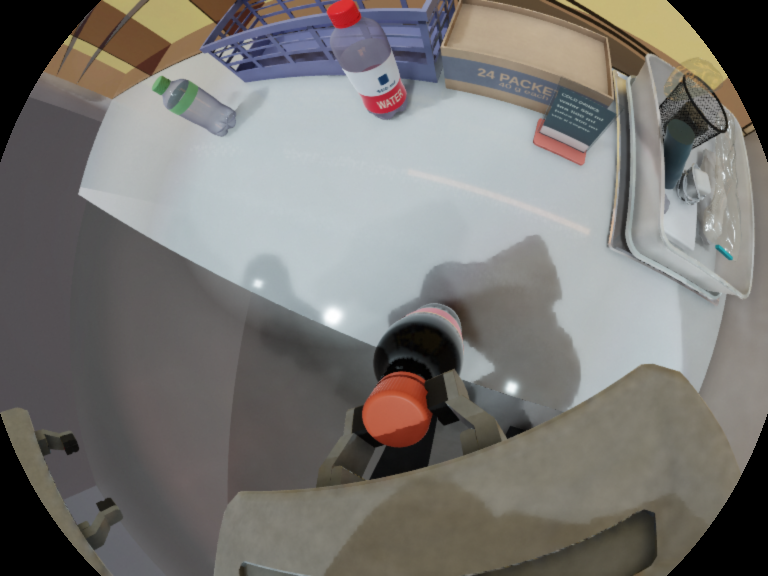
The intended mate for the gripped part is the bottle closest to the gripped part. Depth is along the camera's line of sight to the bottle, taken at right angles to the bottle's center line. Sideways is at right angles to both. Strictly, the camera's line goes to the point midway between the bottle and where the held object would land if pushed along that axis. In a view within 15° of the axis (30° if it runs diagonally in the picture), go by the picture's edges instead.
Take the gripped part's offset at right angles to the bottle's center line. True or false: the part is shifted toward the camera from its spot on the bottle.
False
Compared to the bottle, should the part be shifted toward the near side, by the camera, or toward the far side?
Toward the near side, 3 mm.
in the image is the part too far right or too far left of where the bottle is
too far right
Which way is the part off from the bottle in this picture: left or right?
right
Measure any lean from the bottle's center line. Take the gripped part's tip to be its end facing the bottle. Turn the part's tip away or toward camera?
away
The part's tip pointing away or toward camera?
toward
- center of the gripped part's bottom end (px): (404, 399)
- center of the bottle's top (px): (401, 391)
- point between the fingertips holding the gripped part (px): (404, 396)
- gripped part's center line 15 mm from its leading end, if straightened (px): (397, 412)
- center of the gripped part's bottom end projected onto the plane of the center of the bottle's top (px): (404, 398)
